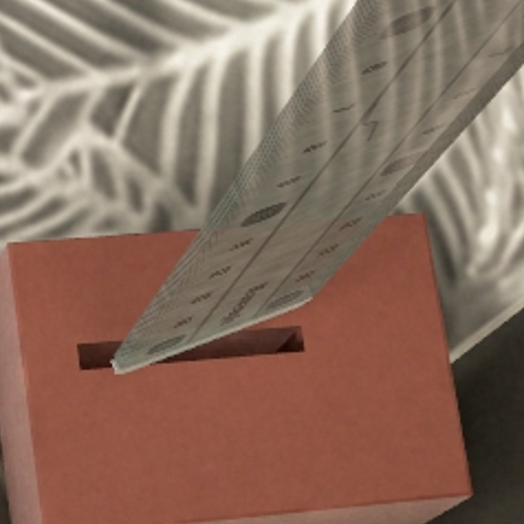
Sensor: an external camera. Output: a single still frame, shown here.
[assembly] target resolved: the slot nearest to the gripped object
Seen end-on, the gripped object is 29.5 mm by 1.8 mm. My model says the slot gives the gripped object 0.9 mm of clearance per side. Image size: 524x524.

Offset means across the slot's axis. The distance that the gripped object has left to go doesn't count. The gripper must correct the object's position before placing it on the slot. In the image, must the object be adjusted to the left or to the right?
To the left
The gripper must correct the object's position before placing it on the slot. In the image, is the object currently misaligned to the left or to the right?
To the right
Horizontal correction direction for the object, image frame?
left
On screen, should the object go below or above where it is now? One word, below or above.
below
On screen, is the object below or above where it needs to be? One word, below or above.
above
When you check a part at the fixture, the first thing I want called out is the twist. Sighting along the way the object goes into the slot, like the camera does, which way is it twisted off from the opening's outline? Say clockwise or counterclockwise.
counterclockwise
